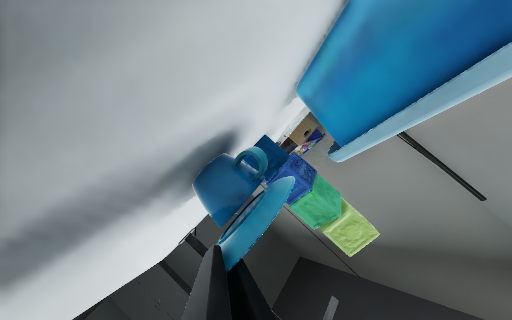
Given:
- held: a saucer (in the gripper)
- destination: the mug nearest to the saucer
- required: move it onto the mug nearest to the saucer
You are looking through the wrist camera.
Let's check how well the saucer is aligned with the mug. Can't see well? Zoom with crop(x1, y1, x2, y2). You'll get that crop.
crop(180, 150, 320, 290)
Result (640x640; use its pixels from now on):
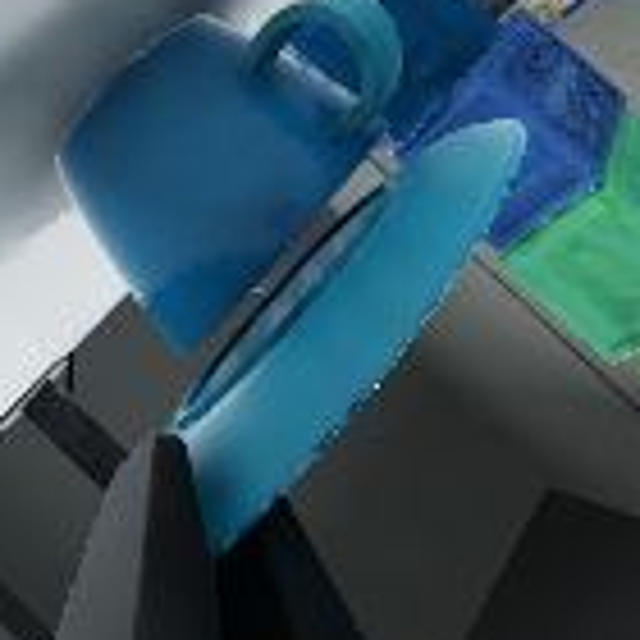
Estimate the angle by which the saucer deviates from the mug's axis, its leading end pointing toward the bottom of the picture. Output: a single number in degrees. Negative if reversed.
-1
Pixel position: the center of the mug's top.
[290, 234]
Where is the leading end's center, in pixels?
[285, 290]
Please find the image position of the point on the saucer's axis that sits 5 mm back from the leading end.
[306, 311]
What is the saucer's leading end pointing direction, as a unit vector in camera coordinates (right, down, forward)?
[-0.73, -0.68, 0.08]
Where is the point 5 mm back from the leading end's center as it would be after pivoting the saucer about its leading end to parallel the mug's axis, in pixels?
[306, 310]
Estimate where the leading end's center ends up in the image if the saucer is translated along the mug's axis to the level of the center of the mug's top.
[263, 270]
